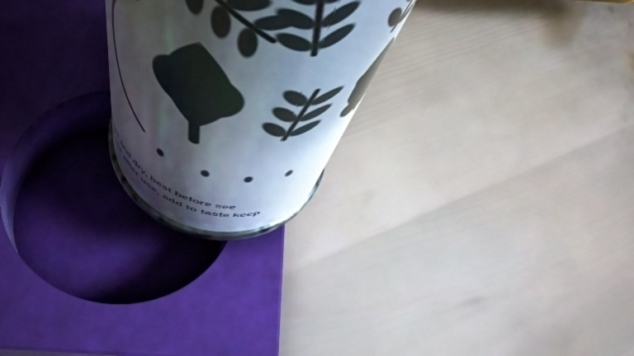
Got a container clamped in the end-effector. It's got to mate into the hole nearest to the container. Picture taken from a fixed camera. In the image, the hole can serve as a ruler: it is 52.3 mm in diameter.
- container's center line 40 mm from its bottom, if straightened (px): (255, 53)
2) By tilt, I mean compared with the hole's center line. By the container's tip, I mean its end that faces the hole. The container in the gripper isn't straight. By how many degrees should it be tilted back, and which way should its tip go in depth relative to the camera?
6°, tip away from the camera
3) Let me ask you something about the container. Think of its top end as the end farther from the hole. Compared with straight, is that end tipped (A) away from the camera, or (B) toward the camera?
A
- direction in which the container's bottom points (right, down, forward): [-0.25, 0.46, 0.86]
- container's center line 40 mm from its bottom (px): (246, 32)
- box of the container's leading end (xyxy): [109, 55, 324, 240]
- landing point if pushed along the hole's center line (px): (218, 148)
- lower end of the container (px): (221, 141)
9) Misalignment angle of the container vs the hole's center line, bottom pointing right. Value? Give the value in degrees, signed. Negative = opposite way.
3
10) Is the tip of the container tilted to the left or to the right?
The tip is tilted to the right.
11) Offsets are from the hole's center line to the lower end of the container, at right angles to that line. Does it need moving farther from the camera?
No.
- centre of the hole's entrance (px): (125, 190)
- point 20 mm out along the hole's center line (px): (128, 157)
